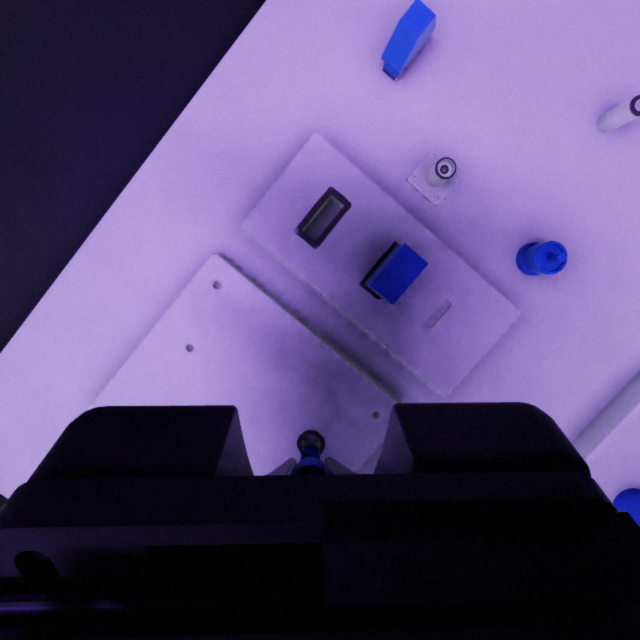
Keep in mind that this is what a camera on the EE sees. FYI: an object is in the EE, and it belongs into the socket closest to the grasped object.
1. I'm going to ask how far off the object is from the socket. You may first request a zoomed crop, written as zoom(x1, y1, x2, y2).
zoom(270, 400, 370, 500)
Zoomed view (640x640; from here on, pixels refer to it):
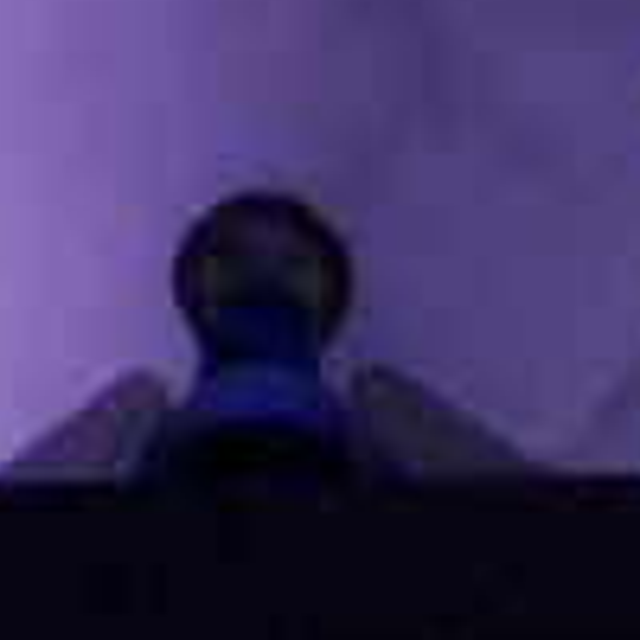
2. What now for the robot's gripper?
Swing the object's tail end 4° away from the viewer, pivoting on its leading end. Shift the object 2.8 mm toward the viewer. Then push it straight in.
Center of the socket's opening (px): (262, 281)
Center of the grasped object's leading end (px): (257, 336)
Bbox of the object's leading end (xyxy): [197, 278, 317, 395]
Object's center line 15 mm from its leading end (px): (258, 428)
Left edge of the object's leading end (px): (196, 334)
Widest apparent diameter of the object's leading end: 120 px
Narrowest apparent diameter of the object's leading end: 117 px
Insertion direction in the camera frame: [0.00, -0.12, 0.99]
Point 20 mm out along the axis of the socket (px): (255, 420)
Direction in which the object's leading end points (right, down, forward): [-0.03, -0.05, 1.00]
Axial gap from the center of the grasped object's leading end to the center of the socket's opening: 2.7 mm
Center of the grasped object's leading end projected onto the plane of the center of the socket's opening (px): (258, 319)
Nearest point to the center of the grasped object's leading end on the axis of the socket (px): (261, 297)
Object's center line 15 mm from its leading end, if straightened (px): (252, 444)
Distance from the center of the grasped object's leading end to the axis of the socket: 2.9 mm
